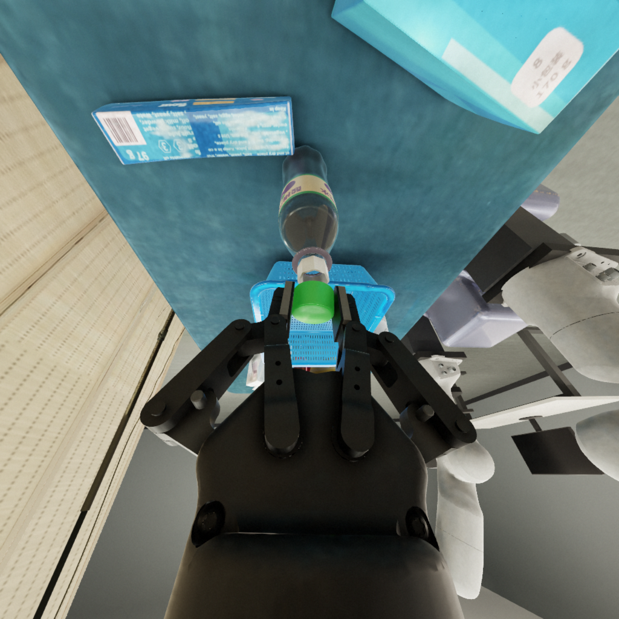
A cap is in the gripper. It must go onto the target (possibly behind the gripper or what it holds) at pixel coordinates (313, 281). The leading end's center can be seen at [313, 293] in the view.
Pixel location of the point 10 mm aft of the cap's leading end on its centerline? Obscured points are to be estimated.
[313, 304]
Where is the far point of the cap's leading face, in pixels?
[314, 304]
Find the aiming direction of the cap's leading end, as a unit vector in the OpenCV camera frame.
[0.05, -0.85, 0.52]
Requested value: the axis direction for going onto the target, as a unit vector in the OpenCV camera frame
[-0.05, -0.79, 0.61]
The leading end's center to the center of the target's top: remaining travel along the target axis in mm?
11.5 mm
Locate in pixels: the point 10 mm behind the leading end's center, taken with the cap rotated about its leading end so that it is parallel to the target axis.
[314, 303]
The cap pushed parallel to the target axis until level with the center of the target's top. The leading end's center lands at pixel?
[312, 282]
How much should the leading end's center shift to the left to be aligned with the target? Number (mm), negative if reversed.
-0.6
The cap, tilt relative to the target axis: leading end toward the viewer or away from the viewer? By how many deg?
5.9° toward
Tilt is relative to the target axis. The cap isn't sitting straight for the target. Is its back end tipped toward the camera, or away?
Away
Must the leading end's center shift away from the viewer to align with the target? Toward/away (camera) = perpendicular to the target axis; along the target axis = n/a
no
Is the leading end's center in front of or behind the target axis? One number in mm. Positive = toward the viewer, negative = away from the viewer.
-1.7
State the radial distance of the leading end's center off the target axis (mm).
1.8
